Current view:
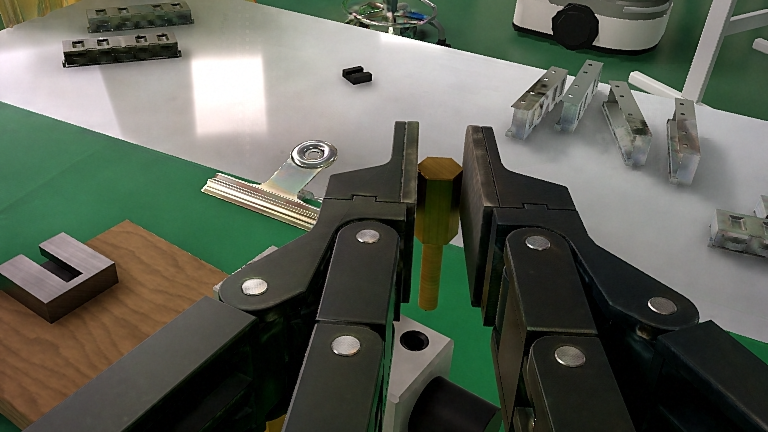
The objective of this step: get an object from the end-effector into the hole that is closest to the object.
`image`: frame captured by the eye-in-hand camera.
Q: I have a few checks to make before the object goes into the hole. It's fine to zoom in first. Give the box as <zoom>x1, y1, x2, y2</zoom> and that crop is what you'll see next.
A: <zoom>330, 230, 510, 410</zoom>
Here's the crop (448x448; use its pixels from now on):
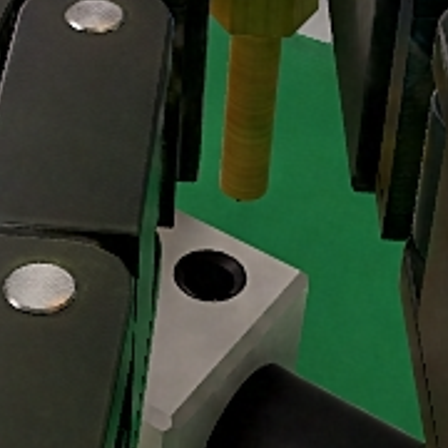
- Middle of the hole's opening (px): [210, 275]
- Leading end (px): [243, 190]
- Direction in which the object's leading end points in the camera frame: [-0.03, 0.83, 0.56]
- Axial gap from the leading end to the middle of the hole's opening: 15 mm
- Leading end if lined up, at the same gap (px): [221, 172]
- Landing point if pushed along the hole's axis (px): [231, 294]
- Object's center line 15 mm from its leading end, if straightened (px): [256, 76]
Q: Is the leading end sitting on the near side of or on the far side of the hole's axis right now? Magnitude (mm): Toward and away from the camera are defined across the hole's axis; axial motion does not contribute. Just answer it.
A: 2 mm to the near side
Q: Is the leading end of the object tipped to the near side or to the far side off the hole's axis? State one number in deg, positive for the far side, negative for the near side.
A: -1
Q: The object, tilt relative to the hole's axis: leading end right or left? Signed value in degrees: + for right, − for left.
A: +1
